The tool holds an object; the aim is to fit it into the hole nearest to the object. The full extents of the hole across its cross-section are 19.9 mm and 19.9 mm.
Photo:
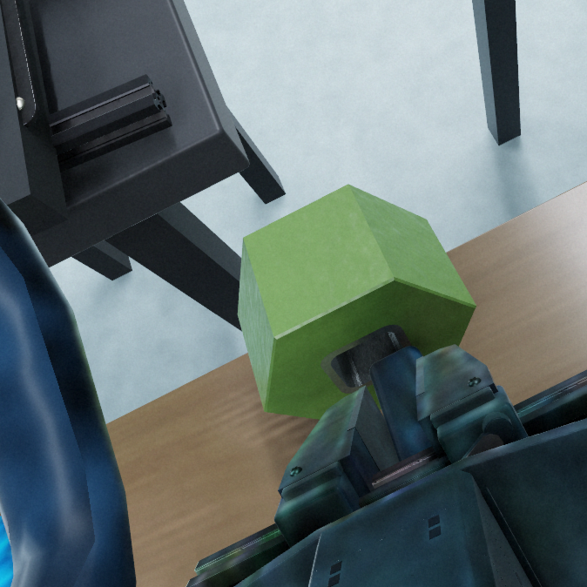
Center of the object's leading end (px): (398, 364)
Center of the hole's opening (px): (370, 360)
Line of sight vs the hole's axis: 58 deg
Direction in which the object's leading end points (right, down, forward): [-0.26, -0.65, 0.71]
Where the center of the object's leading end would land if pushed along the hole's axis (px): (394, 355)
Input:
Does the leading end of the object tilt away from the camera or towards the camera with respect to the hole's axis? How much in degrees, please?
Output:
Away, 6 deg
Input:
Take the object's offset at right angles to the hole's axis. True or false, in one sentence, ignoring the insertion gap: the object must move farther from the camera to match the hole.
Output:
False, it must not move farther from the camera.
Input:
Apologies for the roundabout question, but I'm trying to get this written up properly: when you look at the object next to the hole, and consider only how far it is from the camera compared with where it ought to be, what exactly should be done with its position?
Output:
Move it closer to the camera
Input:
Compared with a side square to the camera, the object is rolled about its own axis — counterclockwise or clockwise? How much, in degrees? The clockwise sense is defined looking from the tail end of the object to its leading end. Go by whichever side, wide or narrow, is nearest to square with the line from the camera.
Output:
Counterclockwise, 10 deg
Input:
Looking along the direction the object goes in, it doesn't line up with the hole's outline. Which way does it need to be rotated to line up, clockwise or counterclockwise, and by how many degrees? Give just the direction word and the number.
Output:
clockwise 3
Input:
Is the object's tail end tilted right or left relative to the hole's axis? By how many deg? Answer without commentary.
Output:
Left, 3 deg
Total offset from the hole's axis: 7.4 mm
